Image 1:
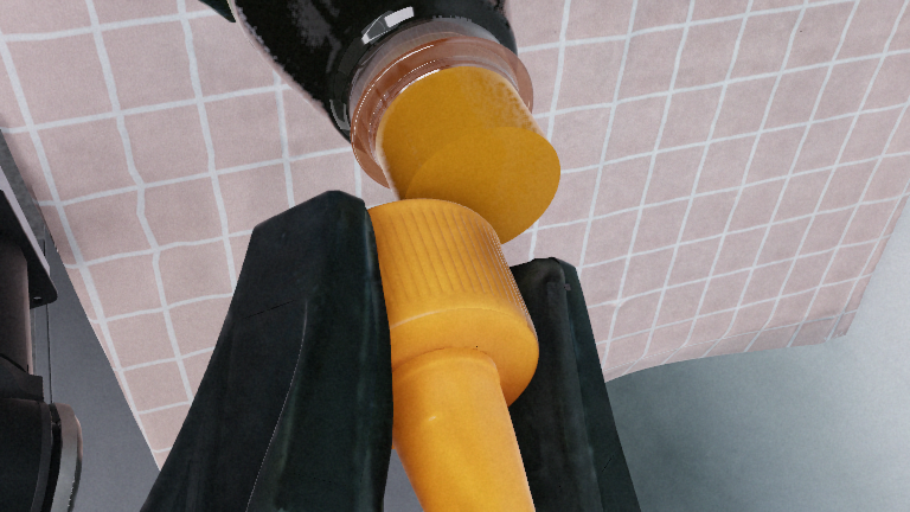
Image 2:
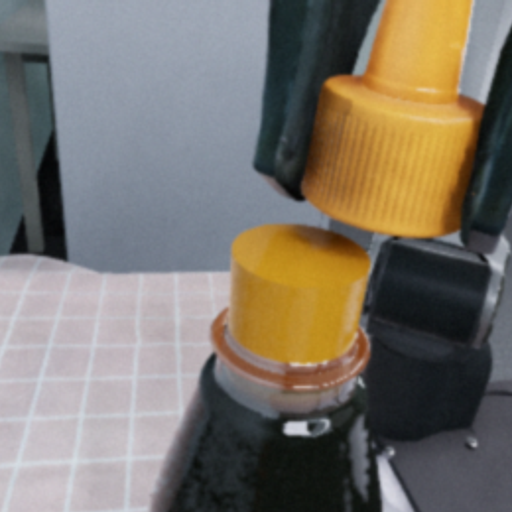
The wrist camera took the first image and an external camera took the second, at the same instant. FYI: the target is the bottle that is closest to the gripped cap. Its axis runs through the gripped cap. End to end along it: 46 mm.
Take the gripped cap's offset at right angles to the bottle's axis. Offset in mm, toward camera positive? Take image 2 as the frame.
-10 mm
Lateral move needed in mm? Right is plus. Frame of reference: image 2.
-13 mm
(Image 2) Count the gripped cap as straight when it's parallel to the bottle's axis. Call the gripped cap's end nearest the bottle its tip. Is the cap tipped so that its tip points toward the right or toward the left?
Its tip points toward the left.
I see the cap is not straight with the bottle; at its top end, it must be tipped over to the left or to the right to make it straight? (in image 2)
It must be tipped to the left.
